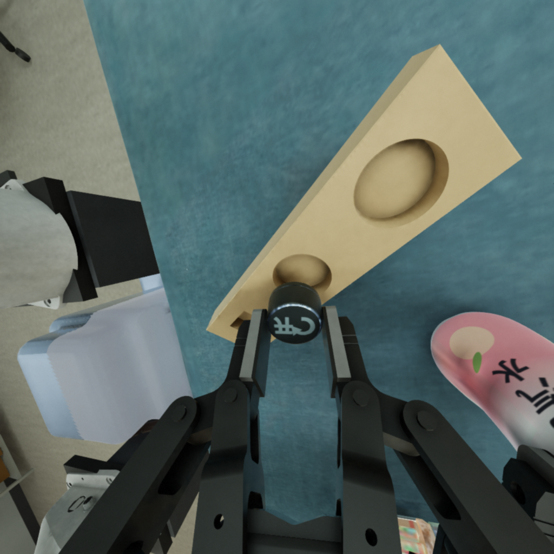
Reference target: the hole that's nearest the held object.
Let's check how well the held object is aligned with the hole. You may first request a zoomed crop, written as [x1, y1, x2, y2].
[250, 240, 380, 370]
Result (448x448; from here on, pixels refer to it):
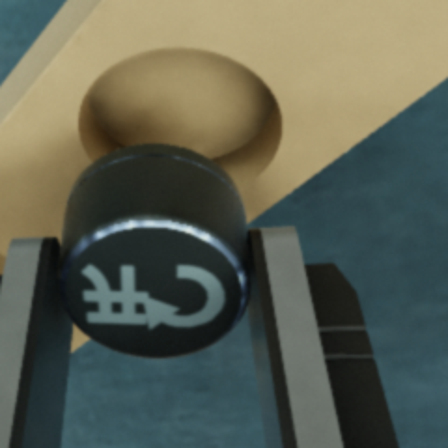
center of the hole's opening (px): (178, 131)
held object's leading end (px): (154, 217)
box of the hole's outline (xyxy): [78, 48, 282, 201]
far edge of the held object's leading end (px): (151, 283)
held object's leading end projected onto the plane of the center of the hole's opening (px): (158, 161)
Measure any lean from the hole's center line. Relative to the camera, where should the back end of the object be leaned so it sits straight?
Away from the camera
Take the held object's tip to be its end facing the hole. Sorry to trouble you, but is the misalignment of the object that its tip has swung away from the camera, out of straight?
Yes
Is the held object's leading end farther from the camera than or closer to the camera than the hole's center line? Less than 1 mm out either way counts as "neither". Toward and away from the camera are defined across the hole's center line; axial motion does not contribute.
farther
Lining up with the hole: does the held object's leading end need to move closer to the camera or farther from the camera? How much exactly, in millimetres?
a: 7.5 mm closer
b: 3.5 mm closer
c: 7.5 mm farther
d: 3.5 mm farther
a
